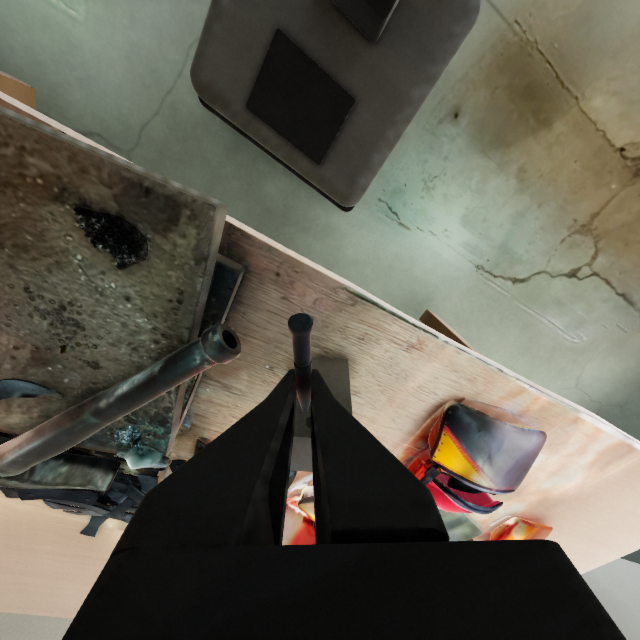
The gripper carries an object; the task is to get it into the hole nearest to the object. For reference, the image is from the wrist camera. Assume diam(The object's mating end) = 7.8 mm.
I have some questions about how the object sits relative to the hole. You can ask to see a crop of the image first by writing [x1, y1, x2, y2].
[260, 340, 360, 440]
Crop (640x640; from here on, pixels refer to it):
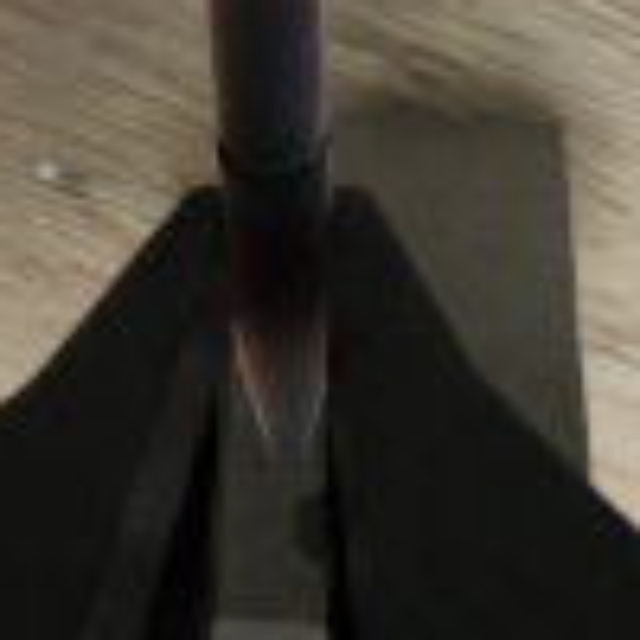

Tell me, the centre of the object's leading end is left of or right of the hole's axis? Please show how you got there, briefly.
Leading end at (289, 454), hole at (334, 524)
Gap along the axis ≈ 9.6 mm
Pushed straight in, it lands at (289, 526)
Its miss has a component of 45.0 px left
Scale that way ≈ 10.46 px/mm
Offset = 45.0 / 10.46 = 4.3 mm
Final answer: left

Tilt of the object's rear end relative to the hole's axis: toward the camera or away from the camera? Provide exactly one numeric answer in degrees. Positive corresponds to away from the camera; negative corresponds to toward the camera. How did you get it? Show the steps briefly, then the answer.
If it were straight, the object would be seen about 42° from end-on
It's seen about 23° from end-on
Its rear end leans 42 - 23 = 19° toward the camera, so its leading end points away from the camera
Final answer: -19
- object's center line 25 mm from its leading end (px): (283, 327)
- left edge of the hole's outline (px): (287, 524)
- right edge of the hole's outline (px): (381, 523)
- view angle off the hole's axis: 40°
